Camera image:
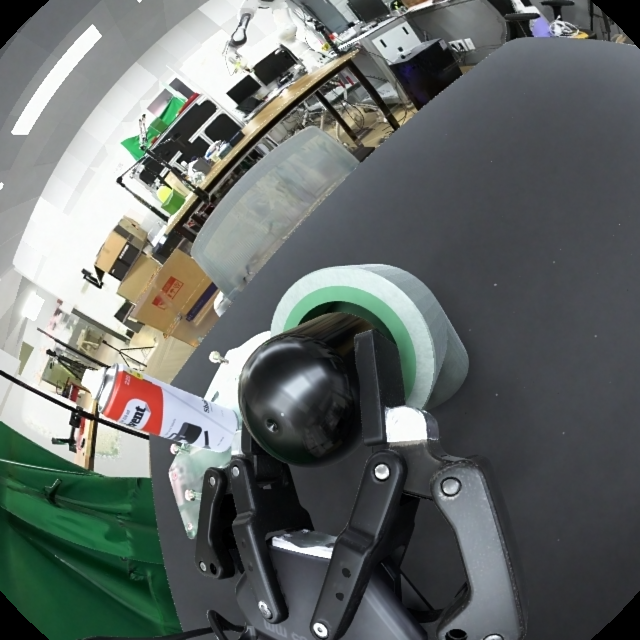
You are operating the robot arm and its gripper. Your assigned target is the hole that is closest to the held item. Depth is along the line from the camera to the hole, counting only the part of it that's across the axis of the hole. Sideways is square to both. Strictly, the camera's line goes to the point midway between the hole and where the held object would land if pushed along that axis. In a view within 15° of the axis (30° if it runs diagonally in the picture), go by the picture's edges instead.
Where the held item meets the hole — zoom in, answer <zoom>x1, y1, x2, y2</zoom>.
<zoom>240, 280, 470, 510</zoom>
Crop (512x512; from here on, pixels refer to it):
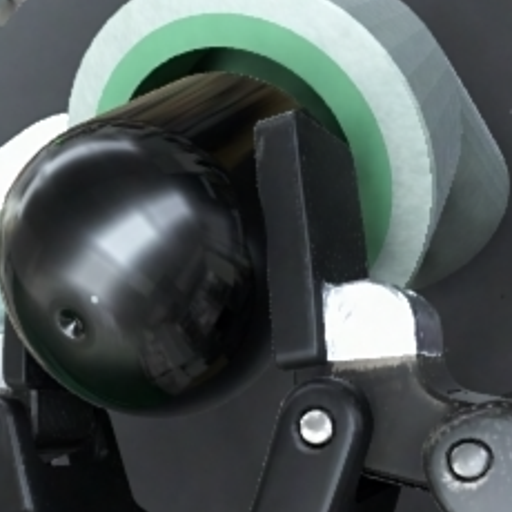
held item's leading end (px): (228, 198)
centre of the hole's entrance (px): (226, 181)
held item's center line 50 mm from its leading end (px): (84, 314)
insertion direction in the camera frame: [0.50, -0.20, 0.84]
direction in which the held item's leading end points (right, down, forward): [0.49, -0.20, 0.85]
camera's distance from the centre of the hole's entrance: 13.7 cm
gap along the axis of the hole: 3.0 mm
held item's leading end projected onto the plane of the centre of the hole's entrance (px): (235, 193)
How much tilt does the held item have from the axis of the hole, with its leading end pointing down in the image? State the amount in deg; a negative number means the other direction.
-1
